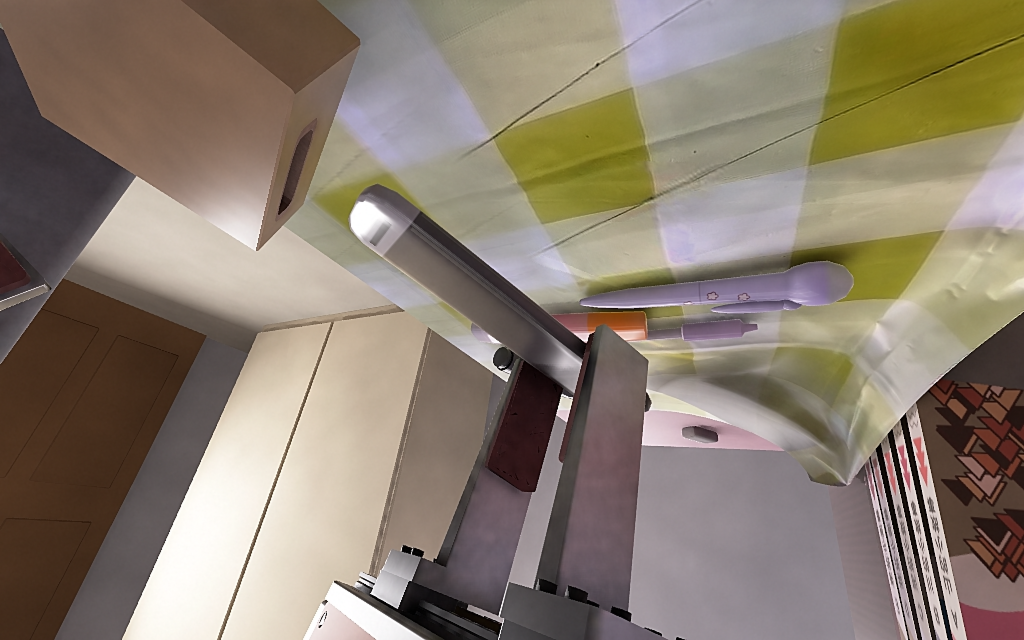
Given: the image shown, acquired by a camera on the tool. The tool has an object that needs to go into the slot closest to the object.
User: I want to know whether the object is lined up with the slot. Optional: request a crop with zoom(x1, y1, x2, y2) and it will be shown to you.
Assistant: zoom(210, 0, 730, 520)
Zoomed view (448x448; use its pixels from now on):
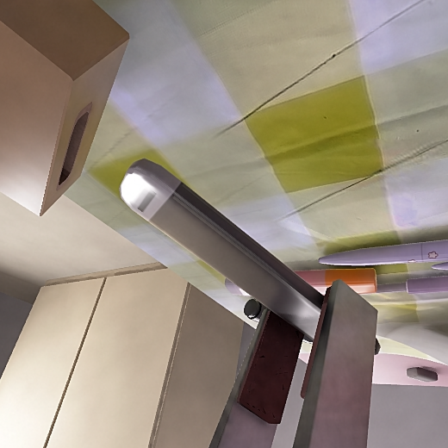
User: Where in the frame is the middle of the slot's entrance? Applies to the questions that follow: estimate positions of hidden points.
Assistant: (72, 152)
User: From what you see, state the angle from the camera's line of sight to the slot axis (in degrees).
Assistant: 78°
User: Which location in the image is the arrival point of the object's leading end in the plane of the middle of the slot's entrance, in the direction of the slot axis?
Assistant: (82, 143)
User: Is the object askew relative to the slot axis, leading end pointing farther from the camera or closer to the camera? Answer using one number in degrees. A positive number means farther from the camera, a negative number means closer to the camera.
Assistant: 0
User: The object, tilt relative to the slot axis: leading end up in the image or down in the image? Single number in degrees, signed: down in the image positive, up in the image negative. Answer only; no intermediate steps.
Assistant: -1
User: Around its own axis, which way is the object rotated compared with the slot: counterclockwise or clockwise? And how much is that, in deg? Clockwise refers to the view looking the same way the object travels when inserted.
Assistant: counterclockwise, 12°
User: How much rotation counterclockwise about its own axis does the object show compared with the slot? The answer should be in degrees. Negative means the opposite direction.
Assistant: 12
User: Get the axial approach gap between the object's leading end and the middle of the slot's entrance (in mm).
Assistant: 15.3 mm
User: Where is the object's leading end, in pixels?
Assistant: (126, 175)
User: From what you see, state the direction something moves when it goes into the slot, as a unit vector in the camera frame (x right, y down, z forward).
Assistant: [-0.75, -0.56, -0.35]
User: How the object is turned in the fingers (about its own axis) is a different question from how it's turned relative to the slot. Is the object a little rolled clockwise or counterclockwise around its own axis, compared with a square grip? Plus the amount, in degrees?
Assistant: counterclockwise, 13°
